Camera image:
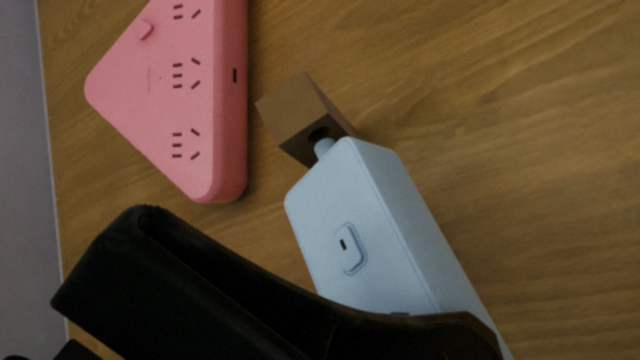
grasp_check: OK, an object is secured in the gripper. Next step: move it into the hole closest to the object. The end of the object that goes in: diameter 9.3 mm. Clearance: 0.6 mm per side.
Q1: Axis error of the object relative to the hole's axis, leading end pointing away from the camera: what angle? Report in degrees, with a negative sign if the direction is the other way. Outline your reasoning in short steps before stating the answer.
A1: If it were straight, the object would be seen about 64° from end-on
It's seen about 55° from end-on
Its back end leans 64 - 55 = 9° toward the camera, so its leading end points away from the camera
Answer: 9
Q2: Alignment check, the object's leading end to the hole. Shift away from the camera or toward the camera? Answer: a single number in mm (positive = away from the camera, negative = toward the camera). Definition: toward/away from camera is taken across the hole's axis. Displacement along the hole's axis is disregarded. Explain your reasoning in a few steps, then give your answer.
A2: Leading end at (324, 144), hole at (319, 134)
Gap along the axis ≈ 3.0 mm
Pushed straight in, it lands at (320, 139)
Its miss has a component of 4.8 px away from the camera
Scale that way ≈ 1.09 px/mm
Offset = 4.8 / 1.09 = 4.4 mm
Answer: -4.4
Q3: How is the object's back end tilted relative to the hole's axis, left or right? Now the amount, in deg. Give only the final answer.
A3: Left, 3 degrees
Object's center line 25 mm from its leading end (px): (346, 192)
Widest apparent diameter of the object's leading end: 23 px
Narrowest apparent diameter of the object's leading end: 13 px
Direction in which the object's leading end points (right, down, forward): [-0.35, -0.77, 0.53]
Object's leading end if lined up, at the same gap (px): (322, 140)
